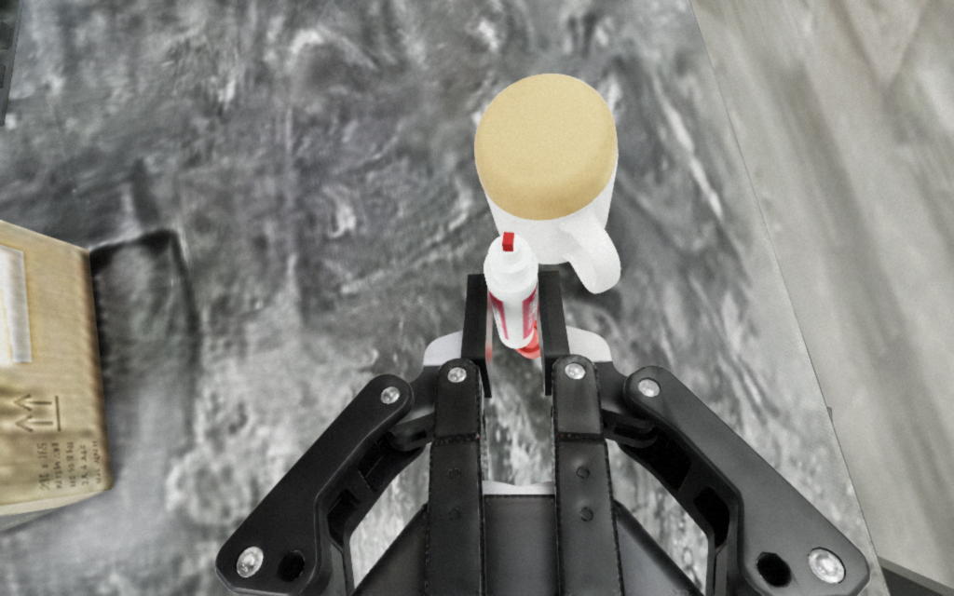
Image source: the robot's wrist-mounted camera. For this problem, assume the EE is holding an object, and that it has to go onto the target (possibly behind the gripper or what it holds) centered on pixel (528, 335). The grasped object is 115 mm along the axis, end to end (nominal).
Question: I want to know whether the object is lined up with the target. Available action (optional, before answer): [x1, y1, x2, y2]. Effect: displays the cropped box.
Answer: [470, 290, 570, 390]
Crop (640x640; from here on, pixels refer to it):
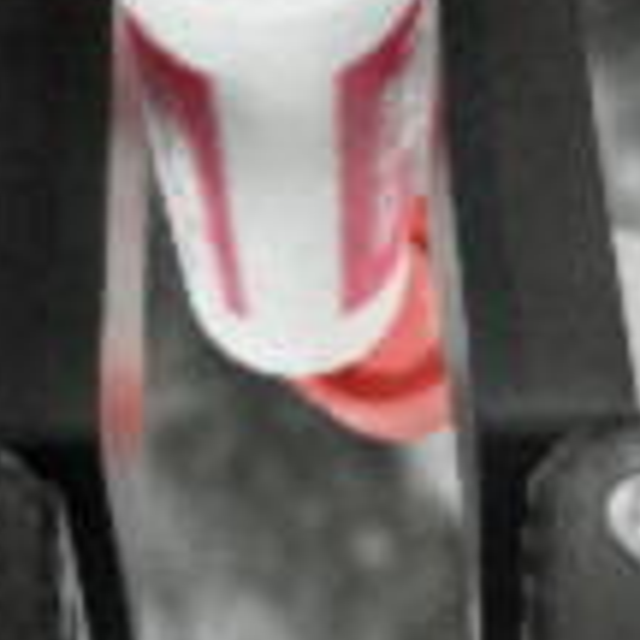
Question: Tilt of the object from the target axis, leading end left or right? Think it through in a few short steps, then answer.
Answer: Leading end at (296,270)
50 mm back along its center line: (281,94)
If it were straight, that would be at (205,133)
The difference has a component of 75.9 px right
At about 15.99 px/mm, that's 75.9 / 15.99 = 4.7 mm
Its top leans asin(4.7 / 50) = 5° that way, so its leading end points left
=> Left
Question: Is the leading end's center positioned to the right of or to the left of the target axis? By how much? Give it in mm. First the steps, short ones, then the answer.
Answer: Leading end at (296,270), target at (372,290)
Gap along the axis ≈ 1.1 mm
Pushed straight on, it lands at (298,273)
Its miss has a component of 73.6 px left
Scale that way ≈ 12.8 px/mm
Offset = 73.6 / 12.8 = 5.7 mm
=> 5.7 mm left
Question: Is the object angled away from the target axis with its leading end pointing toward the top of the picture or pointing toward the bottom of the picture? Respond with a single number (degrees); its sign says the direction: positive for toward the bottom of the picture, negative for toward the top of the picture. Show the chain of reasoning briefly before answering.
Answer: Leading end at (296,270)
50 mm back along its center line: (281,94)
If it were straight, that would be at (205,133)
The difference has a component of 36.4 px toward the top of the picture
At about 15.67 px/mm, that's 36.4 / 15.67 = 2.3 mm
Its top leans asin(2.3 / 50) = 3° that way, so its leading end points toward the bottom of the picture
=> 3
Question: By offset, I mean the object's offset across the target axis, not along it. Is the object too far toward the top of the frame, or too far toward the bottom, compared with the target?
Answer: Too far toward the top
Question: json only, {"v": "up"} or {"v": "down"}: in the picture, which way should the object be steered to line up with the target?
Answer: {"v": "down"}
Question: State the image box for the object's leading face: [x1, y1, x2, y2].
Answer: [188, 166, 405, 377]
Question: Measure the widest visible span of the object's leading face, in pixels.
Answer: 218
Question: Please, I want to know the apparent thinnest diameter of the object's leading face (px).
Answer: 211
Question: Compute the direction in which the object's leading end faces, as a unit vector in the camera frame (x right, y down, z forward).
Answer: [0.10, 0.29, 0.95]
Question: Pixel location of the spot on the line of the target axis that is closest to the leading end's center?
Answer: (370,287)
